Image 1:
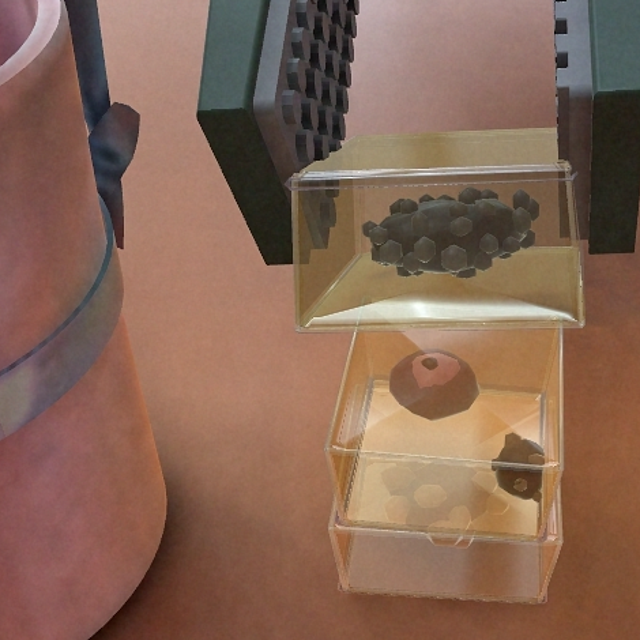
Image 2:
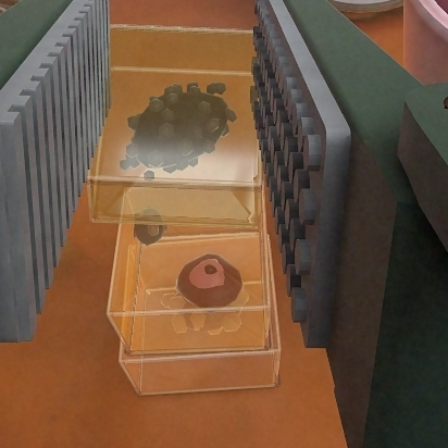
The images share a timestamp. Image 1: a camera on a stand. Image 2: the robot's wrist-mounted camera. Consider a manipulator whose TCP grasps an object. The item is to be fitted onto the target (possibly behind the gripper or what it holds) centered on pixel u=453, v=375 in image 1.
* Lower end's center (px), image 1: (455, 288)
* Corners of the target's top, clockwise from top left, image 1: (360, 294), (564, 311), (566, 472), (320, 451)
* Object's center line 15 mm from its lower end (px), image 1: (447, 155)
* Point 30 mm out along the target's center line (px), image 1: (464, 174)
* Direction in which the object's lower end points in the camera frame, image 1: [0.05, 0.93, 0.37]
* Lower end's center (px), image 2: (179, 144)
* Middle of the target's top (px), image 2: (190, 241)
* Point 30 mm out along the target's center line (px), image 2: (169, 124)
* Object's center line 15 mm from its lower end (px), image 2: (178, 102)
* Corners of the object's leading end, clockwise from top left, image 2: (107, 67), (260, 74), (260, 230), (89, 223)
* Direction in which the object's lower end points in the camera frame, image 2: [-0.02, 0.46, 0.89]
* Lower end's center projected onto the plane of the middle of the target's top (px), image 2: (191, 215)
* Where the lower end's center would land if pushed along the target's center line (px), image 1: (449, 409)
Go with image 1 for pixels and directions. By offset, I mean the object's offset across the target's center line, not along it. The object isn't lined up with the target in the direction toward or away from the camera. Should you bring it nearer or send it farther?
Farther
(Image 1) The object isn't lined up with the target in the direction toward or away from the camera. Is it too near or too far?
Too near
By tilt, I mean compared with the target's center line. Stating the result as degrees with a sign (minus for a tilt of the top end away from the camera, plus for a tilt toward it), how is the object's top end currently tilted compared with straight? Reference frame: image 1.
-20.7°
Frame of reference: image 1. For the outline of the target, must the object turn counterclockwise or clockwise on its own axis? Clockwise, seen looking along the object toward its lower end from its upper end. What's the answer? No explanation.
Counterclockwise
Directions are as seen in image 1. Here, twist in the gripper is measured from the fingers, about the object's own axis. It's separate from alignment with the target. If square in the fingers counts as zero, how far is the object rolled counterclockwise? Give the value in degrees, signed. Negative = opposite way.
-1.4
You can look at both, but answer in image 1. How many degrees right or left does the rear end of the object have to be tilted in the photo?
6.2° right.
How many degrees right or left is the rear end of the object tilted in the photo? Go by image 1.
6.2° left.
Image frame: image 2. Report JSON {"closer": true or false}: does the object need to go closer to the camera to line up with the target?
{"closer": true}
